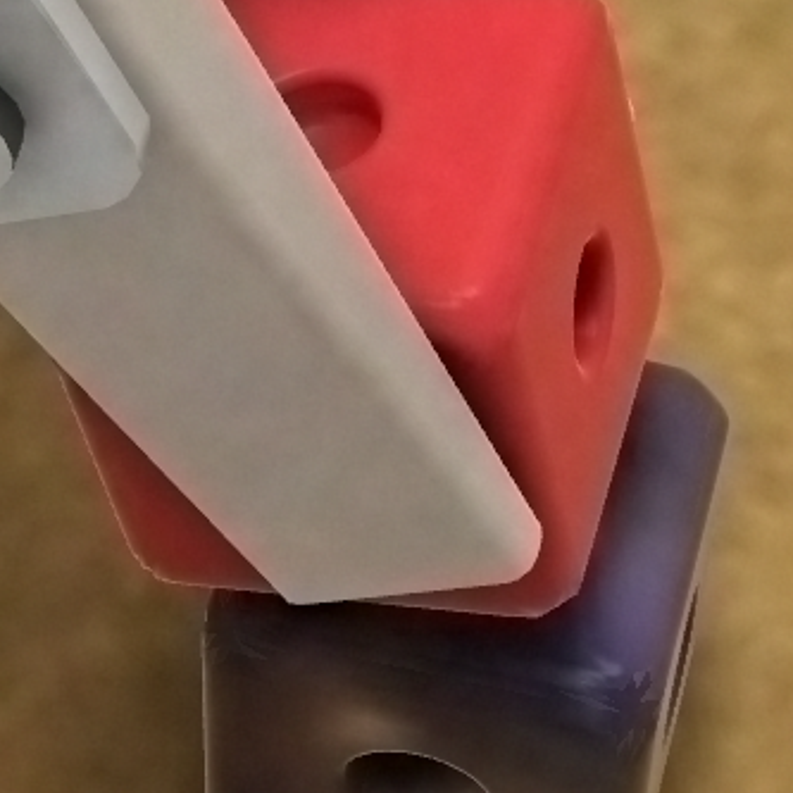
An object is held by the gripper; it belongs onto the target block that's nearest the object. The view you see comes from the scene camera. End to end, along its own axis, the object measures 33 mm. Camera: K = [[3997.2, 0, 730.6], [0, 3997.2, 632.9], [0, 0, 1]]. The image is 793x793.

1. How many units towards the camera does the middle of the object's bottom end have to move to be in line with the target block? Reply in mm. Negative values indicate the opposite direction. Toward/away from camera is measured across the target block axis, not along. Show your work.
Bottom at (410, 434), target block at (475, 488)
Gap along the axis ≈ 6.4 mm
Pushed straight on, it lands at (408, 487)
Its miss has a component of 1.9 px nearer to the camera
Scale that way ≈ 10.75 px/mm
Offset = 1.9 / 10.75 = 0.2 mm
=> -0.2
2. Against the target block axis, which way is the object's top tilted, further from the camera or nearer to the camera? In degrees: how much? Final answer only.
1° further
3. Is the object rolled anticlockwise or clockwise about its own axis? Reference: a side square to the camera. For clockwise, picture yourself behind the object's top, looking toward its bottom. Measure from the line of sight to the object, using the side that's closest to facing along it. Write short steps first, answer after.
Across its bottom, its midline runs from (201, 416) to (624, 453)
Square to the camera, that would run from (196, 498) to (622, 371)
So it's rolled about 28° clockwise
=> Clockwise
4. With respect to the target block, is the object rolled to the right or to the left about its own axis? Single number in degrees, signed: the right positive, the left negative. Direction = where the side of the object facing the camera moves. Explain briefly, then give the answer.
Across its bottom, its midline runs from (201, 416) to (624, 453)
Matched to the target block, that would run from (200, 420) to (625, 449)
So it's rolled about 1° to the left
=> -1
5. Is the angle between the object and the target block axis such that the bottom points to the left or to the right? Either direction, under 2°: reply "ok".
Right
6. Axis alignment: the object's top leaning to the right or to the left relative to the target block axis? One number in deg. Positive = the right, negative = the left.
-12
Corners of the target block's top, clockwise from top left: (314, 280), (731, 366), (647, 711), (203, 618)
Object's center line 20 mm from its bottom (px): (355, 253)
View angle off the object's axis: 41°
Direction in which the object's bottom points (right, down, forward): [0.13, 0.59, 0.80]
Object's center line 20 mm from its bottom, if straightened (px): (417, 258)
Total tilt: 13°
